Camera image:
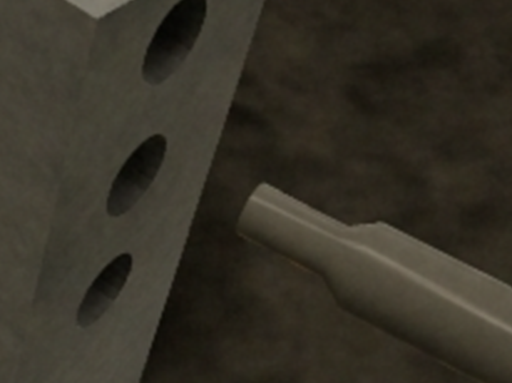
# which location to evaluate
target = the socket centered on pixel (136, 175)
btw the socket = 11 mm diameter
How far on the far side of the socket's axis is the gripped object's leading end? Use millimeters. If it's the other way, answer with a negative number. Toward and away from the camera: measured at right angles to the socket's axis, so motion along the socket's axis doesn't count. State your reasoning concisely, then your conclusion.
Leading end at [250, 208], socket at [136, 175]
Gap along the axis ≈ 15.3 mm
Pushed straight in, it lands at [136, 135]
Its miss has a component of 22.5 px to the near side
Scale that way ≈ 3.18 px/mm
Offset = 22.5 / 3.18 = 7.1 mm
Answer: -7.1
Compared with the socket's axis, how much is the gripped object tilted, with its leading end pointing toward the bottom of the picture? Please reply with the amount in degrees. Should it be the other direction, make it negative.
5
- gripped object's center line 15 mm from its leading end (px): [377, 274]
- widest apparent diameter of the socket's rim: 97 px
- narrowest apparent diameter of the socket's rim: 33 px
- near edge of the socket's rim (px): [121, 166]
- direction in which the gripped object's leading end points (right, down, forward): [-0.86, -0.45, 0.23]
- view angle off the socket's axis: 70°
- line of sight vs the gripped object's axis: 78°
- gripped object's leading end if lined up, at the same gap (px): [245, 246]
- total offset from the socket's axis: 8.0 mm
